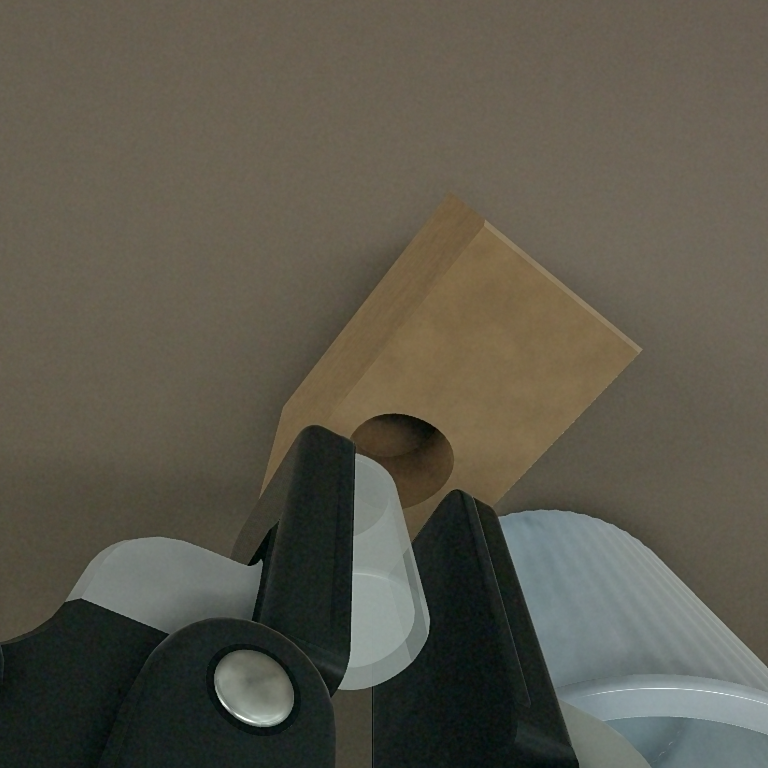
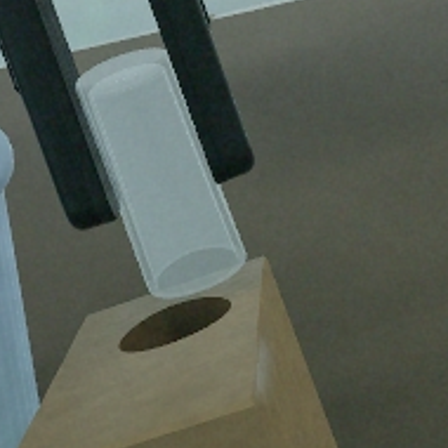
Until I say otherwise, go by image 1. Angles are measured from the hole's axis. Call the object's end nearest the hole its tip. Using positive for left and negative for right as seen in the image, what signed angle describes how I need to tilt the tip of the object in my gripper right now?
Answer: -4°

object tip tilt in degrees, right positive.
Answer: -4

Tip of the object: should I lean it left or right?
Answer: Right.

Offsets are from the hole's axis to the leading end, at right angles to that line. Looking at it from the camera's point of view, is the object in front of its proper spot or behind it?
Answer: behind

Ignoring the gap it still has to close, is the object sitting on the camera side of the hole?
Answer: No

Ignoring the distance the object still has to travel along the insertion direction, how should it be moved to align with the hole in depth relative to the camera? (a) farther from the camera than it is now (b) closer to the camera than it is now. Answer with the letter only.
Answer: b

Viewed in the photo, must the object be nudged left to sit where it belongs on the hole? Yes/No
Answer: No

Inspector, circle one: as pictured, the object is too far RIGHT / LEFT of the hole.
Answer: Left

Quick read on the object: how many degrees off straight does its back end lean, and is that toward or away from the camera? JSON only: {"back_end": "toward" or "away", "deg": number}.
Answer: {"back_end": "toward", "deg": 9}

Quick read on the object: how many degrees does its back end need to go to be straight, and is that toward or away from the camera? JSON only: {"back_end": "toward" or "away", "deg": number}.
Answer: {"back_end": "away", "deg": 9}

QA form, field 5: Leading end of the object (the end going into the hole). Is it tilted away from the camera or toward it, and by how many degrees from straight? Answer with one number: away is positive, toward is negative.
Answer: 9°
